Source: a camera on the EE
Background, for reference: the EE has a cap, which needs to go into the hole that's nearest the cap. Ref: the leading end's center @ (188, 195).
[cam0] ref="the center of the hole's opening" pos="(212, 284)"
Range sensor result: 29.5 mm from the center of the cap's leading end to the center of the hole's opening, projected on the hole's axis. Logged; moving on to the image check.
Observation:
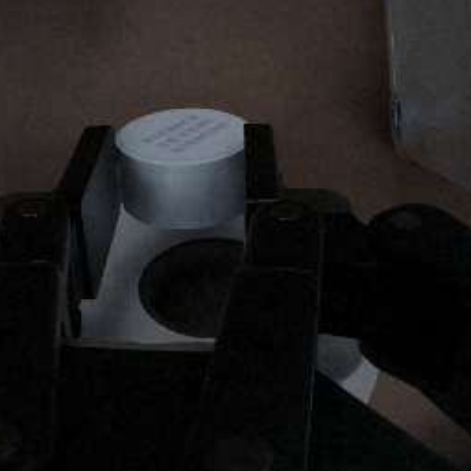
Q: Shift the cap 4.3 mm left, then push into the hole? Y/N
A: No. That move goes the wrong way. Tilt the cap's tail end 9.4° toward the camera, pivoting on its leading end. Shift the cap 4.3 mm right. Then push it straight in.
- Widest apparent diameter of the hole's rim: 133 px
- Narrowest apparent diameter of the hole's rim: 90 px
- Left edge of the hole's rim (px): (145, 287)
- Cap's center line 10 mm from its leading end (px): (185, 156)
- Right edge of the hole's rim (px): (278, 279)
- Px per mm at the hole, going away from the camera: 2.8
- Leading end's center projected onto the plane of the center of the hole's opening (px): (194, 287)
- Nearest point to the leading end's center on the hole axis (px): (207, 192)
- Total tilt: 9.4°
